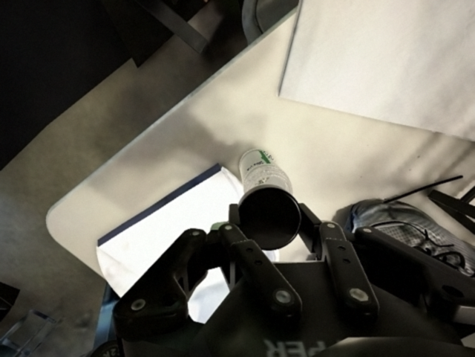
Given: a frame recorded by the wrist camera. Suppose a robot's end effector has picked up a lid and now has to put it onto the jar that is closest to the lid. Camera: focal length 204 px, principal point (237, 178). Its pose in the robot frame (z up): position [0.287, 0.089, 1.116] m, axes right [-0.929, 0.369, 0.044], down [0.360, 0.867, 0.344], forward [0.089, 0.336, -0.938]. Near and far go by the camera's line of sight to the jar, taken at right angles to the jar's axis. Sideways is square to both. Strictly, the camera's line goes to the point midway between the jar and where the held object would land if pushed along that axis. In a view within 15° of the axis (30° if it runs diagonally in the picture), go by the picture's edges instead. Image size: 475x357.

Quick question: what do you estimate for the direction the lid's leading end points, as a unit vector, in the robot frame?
[0.05, 0.19, -0.98]

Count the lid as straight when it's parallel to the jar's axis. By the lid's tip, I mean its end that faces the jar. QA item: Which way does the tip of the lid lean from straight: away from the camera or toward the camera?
The tip leans 11° away from the camera.

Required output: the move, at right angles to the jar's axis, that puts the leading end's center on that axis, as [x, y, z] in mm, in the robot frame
[-8.9, 0.0, 0.0]

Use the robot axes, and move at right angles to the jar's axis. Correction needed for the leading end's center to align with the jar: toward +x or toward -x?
-x

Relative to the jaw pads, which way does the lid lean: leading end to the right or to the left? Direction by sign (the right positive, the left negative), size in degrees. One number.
2

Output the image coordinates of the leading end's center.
(266, 214)

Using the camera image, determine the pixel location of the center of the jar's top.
(270, 195)

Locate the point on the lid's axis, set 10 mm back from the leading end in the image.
(268, 218)

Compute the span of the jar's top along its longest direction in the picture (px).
46

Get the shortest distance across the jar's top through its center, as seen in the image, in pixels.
41

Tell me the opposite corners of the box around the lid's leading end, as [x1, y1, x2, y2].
[236, 184, 297, 243]

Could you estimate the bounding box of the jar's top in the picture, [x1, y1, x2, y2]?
[247, 174, 293, 215]

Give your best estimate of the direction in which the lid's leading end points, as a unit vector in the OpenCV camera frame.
[-0.02, -0.16, 0.99]

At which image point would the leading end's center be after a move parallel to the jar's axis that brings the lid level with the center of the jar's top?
(261, 199)

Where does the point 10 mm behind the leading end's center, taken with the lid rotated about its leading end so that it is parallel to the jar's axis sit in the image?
(269, 221)
